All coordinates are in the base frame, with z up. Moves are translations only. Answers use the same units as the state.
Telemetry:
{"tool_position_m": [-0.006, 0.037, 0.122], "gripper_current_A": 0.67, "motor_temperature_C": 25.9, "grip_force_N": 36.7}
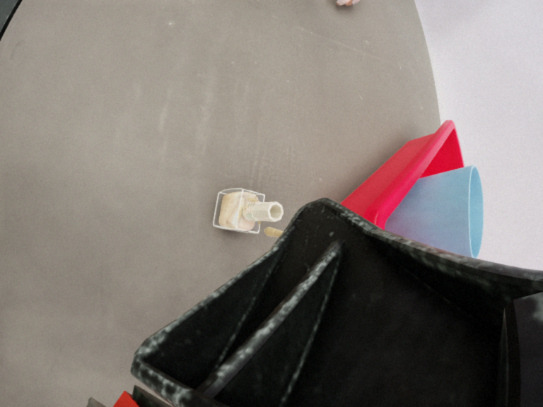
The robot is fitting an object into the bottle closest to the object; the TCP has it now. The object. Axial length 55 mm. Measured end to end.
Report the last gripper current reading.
0.67 A
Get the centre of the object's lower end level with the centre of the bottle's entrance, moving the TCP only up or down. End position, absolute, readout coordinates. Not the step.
[-0.006, 0.037, 0.113]
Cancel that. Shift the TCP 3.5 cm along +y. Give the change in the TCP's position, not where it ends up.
[0.000, 0.035, 0.000]
